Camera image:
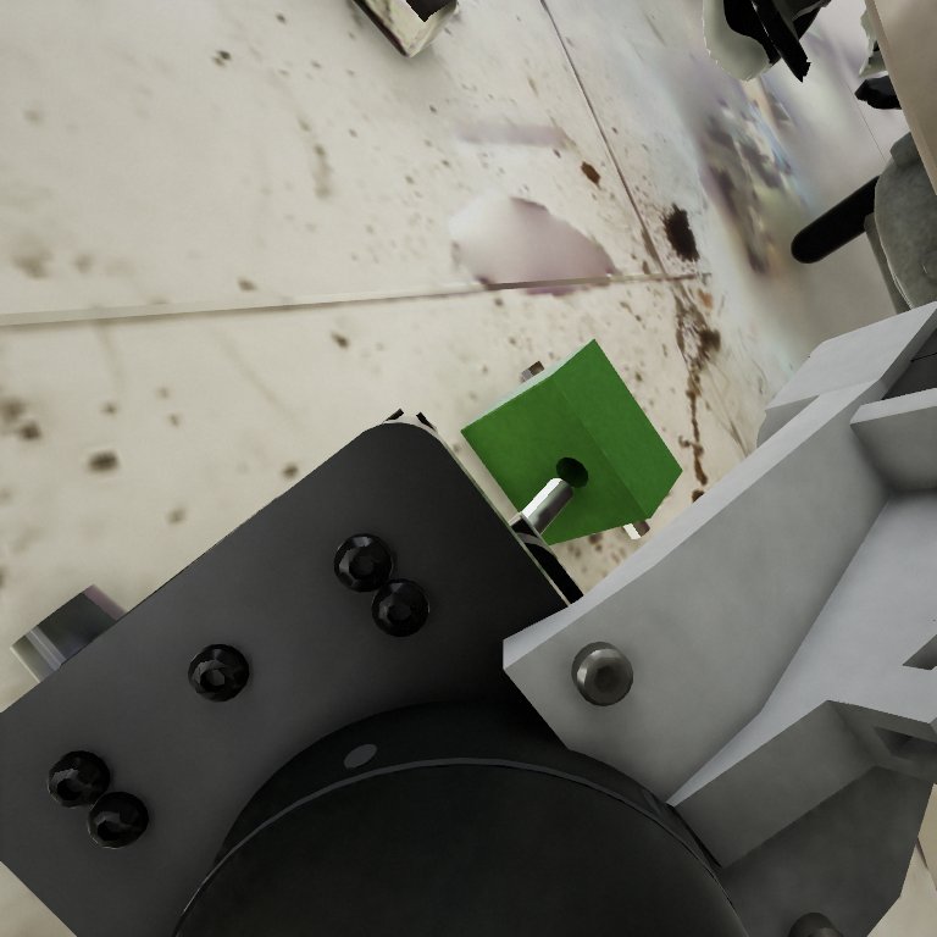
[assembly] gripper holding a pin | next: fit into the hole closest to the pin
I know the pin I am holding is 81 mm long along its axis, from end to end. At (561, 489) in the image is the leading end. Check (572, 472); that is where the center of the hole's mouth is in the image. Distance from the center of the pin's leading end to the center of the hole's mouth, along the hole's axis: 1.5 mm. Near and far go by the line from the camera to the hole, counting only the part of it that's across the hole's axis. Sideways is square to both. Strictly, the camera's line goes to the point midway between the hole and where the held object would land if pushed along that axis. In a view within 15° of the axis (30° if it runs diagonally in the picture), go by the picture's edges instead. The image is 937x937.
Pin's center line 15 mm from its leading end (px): (537, 516)
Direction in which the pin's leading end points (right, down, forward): [0.60, -0.56, 0.57]
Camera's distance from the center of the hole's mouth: 19.3 cm
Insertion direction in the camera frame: [0.59, -0.53, 0.62]
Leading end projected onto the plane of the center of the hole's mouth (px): (563, 486)
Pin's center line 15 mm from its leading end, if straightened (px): (538, 515)
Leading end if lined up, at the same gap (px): (569, 475)
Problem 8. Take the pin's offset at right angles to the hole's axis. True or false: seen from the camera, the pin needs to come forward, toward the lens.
True
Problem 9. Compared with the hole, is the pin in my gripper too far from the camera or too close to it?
It's too far from the camera.
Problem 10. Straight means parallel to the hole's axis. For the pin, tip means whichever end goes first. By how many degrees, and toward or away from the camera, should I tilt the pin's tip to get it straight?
4 degrees, away from the camera.
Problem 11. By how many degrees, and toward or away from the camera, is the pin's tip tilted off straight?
4 degrees, toward the camera.
